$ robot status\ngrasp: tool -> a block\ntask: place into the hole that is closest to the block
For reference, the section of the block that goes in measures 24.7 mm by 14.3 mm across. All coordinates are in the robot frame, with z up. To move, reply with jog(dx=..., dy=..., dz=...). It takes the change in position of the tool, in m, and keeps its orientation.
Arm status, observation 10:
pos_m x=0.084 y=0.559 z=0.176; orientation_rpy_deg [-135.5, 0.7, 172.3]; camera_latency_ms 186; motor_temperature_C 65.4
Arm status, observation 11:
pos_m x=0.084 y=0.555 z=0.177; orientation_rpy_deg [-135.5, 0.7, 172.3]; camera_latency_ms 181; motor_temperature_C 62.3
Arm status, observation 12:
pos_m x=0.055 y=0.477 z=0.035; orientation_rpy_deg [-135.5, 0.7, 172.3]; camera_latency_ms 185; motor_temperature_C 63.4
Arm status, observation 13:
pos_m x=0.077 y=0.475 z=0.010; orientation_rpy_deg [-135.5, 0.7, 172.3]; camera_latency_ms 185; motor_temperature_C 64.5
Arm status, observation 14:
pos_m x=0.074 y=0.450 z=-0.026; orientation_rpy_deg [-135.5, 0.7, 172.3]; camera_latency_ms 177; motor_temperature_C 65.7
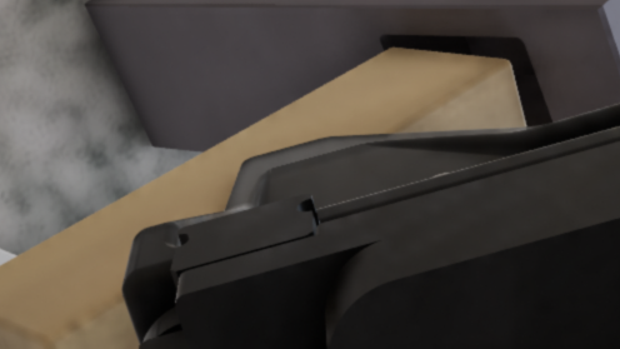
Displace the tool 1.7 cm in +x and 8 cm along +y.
jog(dx=0.017, dy=0.080, dz=0.000)
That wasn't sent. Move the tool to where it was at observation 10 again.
jog(dx=0.010, dy=0.109, dz=0.202)
